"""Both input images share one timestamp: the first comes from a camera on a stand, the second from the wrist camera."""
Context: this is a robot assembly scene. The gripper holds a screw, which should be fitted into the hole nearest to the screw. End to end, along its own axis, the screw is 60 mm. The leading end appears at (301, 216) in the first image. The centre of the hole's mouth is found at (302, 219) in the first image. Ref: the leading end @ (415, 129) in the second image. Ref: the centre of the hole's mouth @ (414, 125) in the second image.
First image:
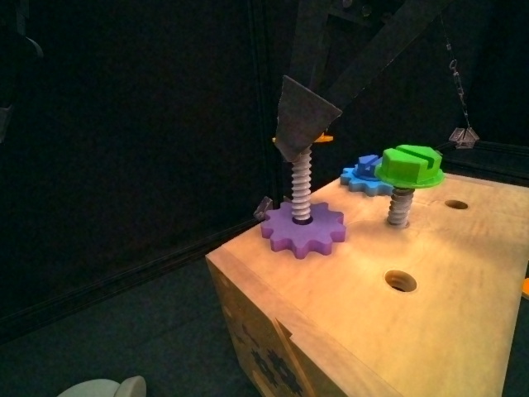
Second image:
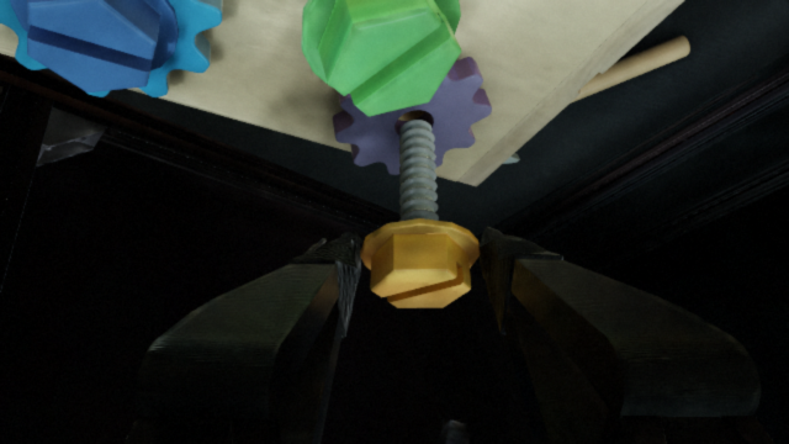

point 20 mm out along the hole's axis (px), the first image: (301, 191)
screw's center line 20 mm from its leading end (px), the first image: (302, 186)
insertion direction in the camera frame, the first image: [0.10, 0.88, 0.46]
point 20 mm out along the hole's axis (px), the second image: (427, 170)
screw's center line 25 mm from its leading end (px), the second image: (417, 188)
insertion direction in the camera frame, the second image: [-0.18, -0.83, 0.53]
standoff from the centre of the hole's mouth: 1.8 mm
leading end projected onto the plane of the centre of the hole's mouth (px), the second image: (414, 125)
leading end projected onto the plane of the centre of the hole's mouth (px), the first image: (301, 219)
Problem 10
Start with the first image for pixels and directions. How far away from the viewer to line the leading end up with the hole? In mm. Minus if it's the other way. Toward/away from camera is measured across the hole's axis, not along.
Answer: 0.1
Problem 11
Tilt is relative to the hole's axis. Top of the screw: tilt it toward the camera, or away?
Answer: Toward
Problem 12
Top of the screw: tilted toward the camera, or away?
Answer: Away
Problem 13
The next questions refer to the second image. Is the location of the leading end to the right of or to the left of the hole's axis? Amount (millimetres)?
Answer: 0.1 mm right
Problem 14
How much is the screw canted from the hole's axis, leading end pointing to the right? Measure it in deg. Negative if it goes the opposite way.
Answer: 10
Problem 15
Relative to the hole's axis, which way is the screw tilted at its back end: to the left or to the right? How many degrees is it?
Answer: 10° left
